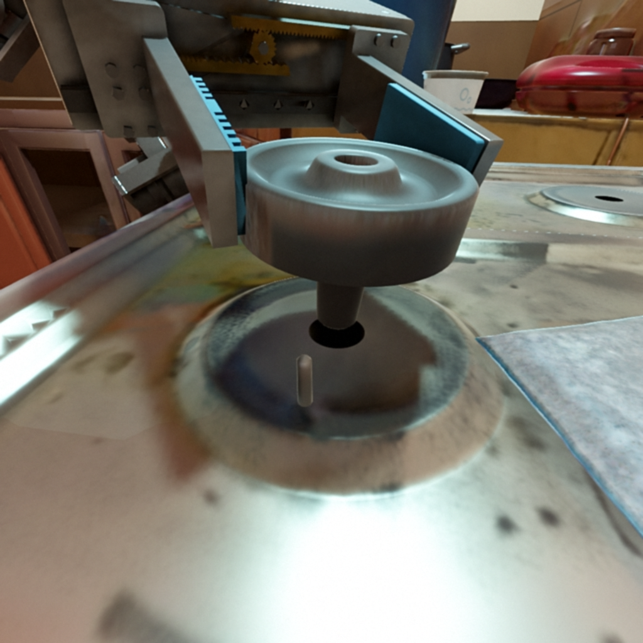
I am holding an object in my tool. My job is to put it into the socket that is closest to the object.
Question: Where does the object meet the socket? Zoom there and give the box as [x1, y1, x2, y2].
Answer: [230, 150, 480, 400]
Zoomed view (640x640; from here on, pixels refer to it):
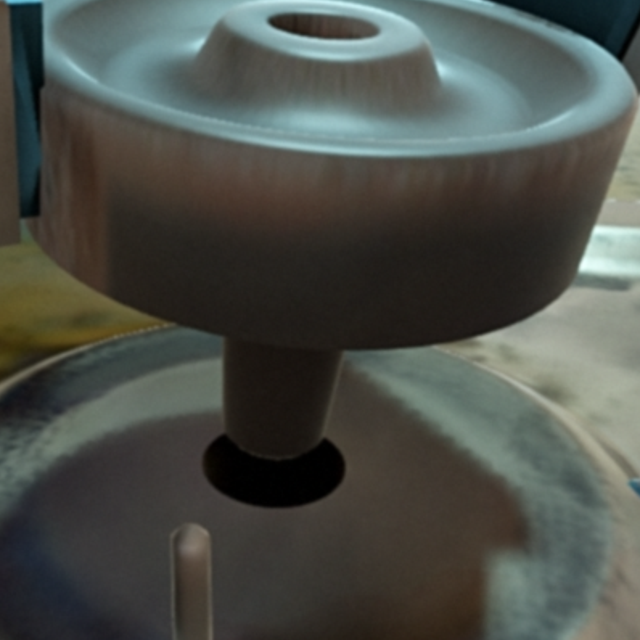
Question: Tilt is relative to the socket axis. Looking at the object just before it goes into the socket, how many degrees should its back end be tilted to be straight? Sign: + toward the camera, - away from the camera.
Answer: -5°
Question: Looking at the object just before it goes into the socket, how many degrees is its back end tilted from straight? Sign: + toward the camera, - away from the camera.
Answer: +5°
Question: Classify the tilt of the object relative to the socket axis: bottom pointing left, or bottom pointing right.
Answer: left
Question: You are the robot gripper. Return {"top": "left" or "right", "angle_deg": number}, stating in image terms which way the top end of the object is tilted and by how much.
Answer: {"top": "right", "angle_deg": 4}
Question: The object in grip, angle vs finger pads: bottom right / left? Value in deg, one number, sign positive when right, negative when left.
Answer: 0
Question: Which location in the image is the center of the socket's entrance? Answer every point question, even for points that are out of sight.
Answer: (273, 462)
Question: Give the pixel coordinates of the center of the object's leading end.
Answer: (273, 428)
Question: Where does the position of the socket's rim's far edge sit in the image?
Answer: (275, 423)
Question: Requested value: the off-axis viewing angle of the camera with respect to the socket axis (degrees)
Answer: 54
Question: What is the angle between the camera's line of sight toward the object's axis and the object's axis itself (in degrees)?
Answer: 51
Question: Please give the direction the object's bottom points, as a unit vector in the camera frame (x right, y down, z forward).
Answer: [-0.07, 0.77, 0.64]
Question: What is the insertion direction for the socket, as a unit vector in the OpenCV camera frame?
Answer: [-0.01, 0.83, 0.56]
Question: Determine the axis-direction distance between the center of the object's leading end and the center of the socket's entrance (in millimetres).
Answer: 6
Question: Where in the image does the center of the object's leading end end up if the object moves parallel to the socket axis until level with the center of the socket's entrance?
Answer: (271, 464)
